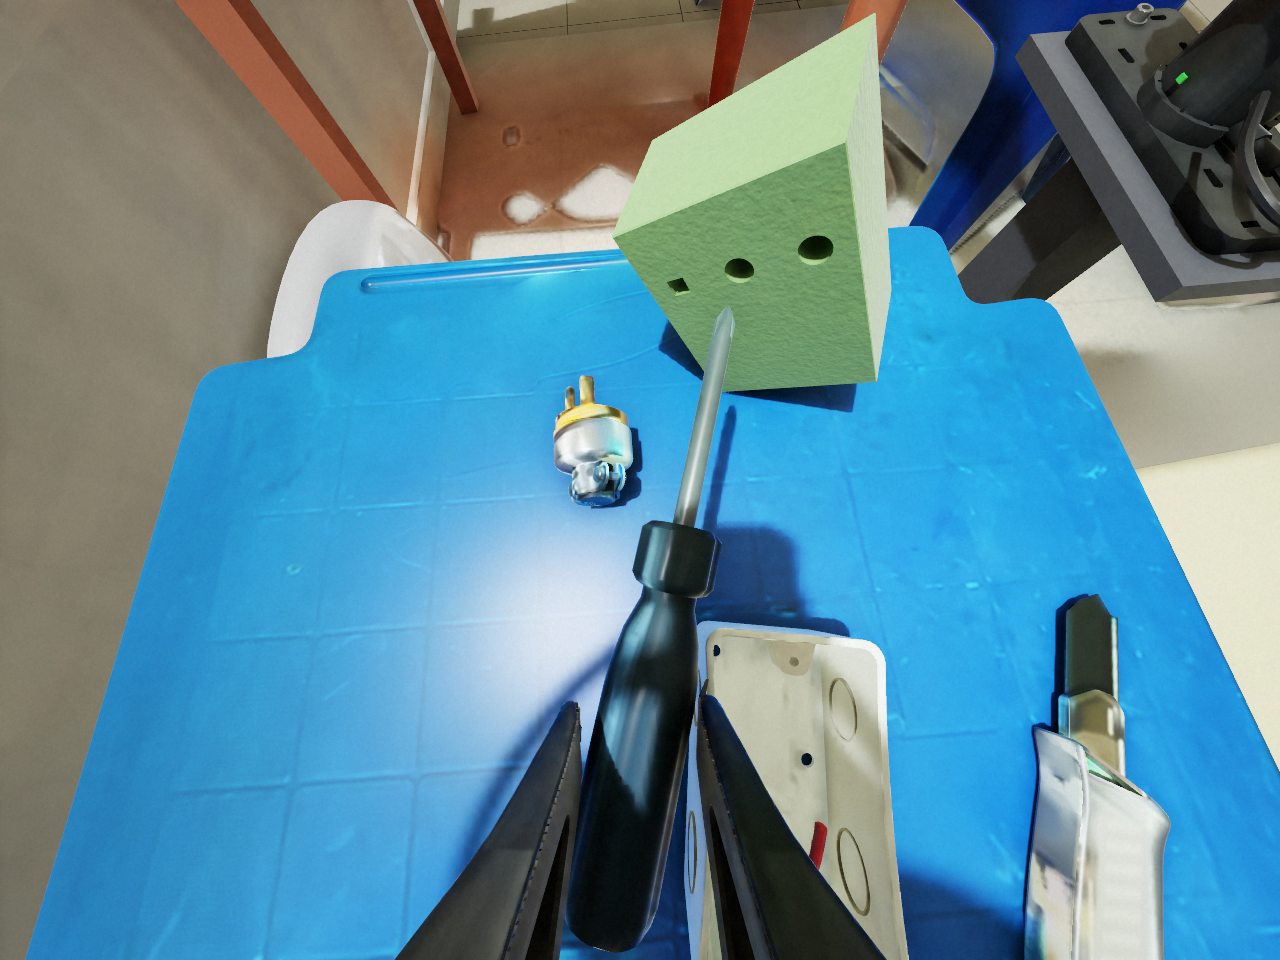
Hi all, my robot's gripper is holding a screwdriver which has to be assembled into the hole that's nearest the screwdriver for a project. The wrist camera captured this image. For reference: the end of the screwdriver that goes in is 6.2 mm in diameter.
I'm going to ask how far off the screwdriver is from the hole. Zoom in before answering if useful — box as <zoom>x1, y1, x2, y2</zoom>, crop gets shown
<zoom>640, 150, 890, 400</zoom>
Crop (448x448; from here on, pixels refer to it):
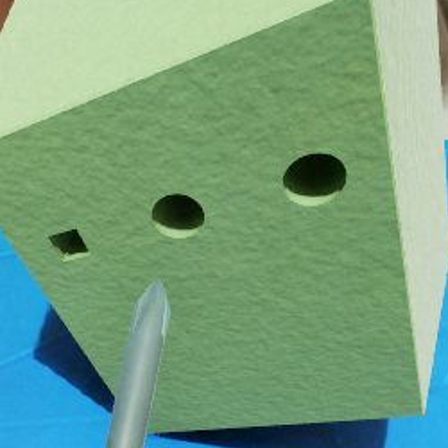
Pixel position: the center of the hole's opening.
[177, 216]
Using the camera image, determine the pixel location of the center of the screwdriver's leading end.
[158, 281]
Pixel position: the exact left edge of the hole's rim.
[151, 210]
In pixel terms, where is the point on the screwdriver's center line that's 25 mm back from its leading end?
[131, 415]
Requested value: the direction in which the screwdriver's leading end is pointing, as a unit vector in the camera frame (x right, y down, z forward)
[0.22, -0.96, 0.18]
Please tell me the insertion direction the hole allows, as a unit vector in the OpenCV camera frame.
[0.30, -0.92, 0.26]
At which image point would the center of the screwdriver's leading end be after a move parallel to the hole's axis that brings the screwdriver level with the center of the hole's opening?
[187, 184]
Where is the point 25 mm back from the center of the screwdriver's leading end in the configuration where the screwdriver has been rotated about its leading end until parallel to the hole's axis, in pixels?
[121, 405]
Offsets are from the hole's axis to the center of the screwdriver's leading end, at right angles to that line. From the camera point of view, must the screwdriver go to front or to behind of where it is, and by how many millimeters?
To behind, 7 mm
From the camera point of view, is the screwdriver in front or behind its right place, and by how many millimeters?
In front, 7 mm
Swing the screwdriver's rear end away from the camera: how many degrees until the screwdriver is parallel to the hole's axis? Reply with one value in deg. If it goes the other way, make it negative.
-5
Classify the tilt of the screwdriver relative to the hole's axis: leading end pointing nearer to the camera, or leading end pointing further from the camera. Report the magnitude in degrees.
Nearer, 5°
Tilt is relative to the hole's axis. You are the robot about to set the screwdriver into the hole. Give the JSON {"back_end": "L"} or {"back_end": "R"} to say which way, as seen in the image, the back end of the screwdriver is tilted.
{"back_end": "R"}
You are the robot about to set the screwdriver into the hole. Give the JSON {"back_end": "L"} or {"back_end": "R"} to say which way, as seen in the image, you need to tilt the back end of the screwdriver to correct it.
{"back_end": "L"}
